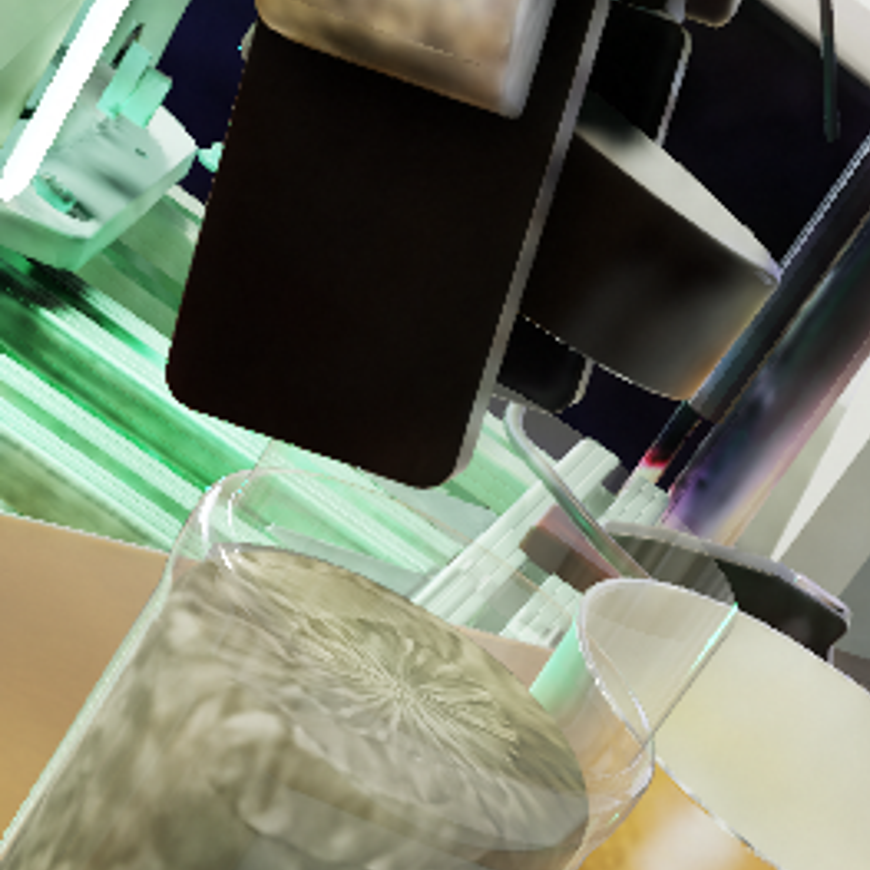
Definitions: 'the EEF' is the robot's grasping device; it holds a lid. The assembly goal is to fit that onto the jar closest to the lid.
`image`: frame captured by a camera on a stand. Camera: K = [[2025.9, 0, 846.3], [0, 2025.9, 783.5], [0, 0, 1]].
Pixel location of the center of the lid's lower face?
(477, 224)
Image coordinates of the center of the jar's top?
(447, 620)
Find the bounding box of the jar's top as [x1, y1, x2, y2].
[209, 459, 661, 792]
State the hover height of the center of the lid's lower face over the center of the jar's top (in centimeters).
2.75
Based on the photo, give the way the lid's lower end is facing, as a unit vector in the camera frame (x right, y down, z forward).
[-0.63, 0.73, 0.25]
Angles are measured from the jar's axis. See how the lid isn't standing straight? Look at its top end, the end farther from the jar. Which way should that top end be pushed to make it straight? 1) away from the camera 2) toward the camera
2
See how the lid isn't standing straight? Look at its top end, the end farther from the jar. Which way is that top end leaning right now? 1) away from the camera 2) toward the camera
1
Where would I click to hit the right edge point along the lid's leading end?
(692, 395)
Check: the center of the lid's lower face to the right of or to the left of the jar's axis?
Left
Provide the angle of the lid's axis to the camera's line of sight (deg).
81.2
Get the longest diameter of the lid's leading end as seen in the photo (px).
569
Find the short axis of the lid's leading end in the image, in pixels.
85
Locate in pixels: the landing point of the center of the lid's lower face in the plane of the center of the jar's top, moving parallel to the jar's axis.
(311, 486)
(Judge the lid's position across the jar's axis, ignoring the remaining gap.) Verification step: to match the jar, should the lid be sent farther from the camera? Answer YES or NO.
NO
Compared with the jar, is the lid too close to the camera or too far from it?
Too far
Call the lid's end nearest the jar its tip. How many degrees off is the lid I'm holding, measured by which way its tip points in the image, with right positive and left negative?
-3.6°
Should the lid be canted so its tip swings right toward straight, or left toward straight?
Right
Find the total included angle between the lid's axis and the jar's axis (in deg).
5.7
